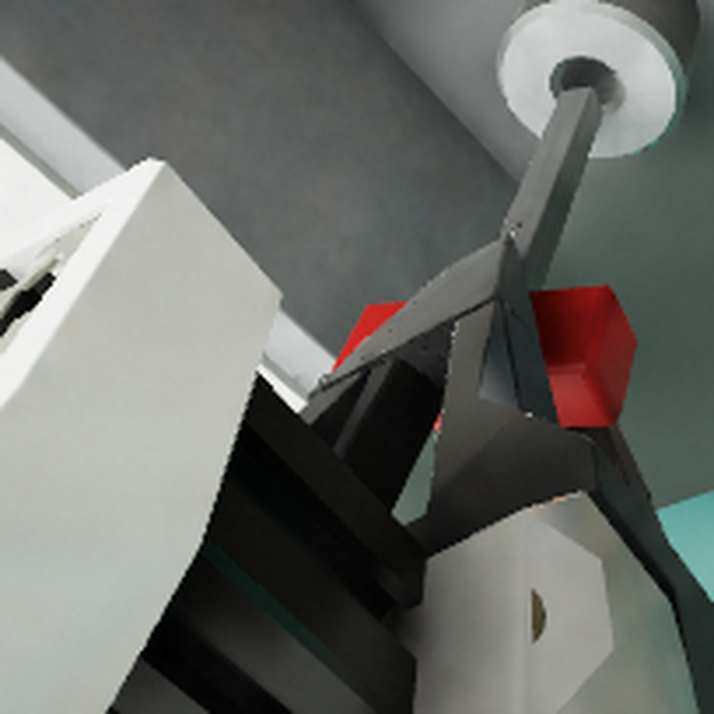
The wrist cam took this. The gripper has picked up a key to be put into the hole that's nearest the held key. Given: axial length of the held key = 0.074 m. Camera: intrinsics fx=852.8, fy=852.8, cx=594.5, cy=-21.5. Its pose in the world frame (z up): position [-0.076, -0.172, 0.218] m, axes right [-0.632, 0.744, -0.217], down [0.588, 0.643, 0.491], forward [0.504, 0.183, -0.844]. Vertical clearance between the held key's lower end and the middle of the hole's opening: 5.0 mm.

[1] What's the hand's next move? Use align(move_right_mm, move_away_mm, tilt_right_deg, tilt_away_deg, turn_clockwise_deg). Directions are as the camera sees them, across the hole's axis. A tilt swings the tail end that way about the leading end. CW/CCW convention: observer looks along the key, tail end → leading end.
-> align(-0.2, 0.0, 1, 0, 0)
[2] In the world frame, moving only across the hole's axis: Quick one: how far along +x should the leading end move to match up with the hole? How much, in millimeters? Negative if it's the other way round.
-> 0.1
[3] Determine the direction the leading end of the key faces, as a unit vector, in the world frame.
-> [0.00, 0.01, -1.00]
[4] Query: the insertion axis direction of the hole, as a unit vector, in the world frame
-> [0.00, 0.00, -1.00]
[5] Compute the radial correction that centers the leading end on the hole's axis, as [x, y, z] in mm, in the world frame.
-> [0.1, -0.2, 0.0]
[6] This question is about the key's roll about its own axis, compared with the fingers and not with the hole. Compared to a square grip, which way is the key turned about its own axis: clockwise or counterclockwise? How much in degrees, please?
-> Unclear from this view: probably between 33° clockwise and 3° clockwise. A closer look or another angle would help.
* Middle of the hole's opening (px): [587, 87]
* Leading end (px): [583, 101]
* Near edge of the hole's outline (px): [597, 60]
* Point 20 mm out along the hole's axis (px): [565, 146]
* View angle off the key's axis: 40°
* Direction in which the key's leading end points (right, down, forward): [0.23, -0.48, 0.85]
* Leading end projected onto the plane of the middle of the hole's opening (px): [588, 88]
